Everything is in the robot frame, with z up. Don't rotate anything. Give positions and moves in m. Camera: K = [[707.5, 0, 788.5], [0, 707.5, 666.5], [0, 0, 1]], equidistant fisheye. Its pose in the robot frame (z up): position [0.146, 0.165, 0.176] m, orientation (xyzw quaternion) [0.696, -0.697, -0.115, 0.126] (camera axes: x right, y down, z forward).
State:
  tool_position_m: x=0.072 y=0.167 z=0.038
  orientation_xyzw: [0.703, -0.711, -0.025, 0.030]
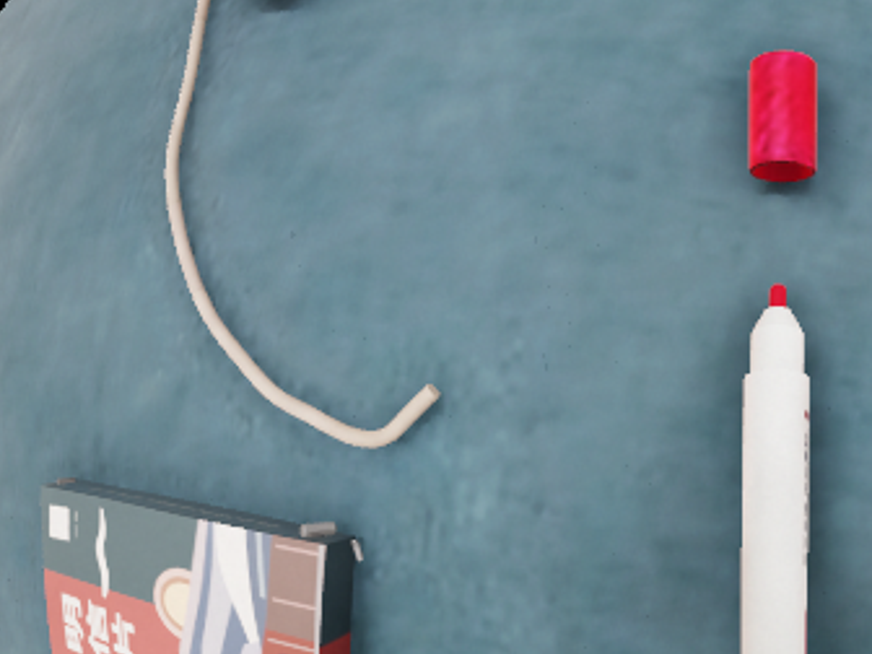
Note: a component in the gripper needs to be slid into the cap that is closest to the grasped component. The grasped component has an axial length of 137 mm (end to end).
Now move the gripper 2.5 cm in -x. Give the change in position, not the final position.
x=-0.025 y=0.000 z=0.000
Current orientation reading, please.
[0.703, -0.711, -0.025, 0.030]
